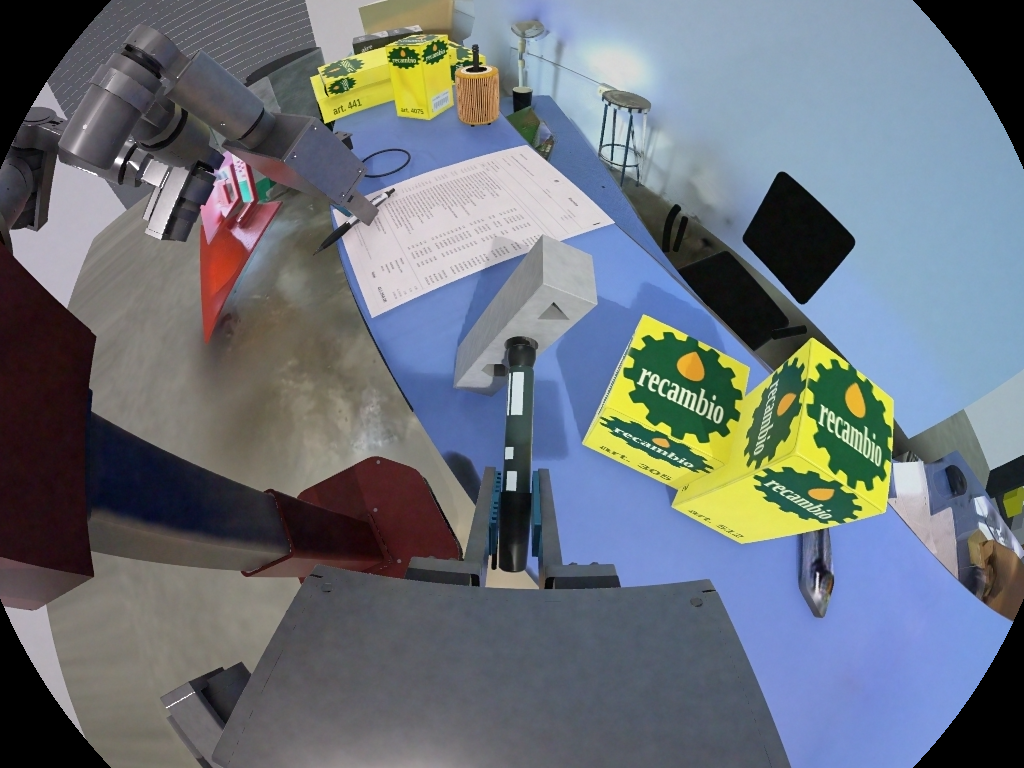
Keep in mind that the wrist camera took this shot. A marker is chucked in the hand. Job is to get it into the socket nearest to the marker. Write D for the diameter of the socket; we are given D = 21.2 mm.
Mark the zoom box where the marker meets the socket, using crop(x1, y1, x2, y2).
crop(430, 290, 590, 450)
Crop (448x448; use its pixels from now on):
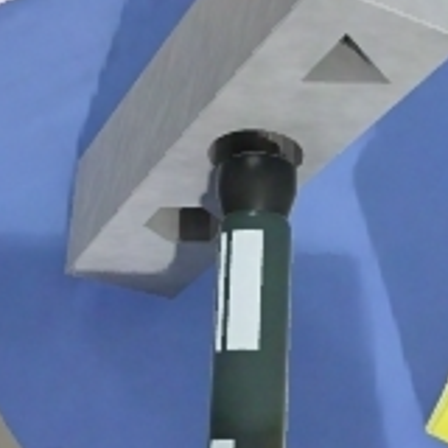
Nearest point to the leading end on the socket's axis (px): (255, 161)

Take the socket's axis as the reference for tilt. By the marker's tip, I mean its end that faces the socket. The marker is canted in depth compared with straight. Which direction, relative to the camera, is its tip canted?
Toward the camera

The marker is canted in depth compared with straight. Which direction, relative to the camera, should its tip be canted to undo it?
Away from the camera
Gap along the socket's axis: 0.002 m
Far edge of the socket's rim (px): (254, 180)
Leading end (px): (258, 162)

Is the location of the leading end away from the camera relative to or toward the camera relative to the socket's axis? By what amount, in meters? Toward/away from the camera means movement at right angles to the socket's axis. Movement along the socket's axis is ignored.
0.000 m
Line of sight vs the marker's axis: 68°
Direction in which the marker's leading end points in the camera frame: [0.04, -0.96, 0.28]
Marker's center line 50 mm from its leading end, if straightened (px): (250, 376)
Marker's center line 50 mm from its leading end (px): (248, 387)
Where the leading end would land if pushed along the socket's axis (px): (258, 156)
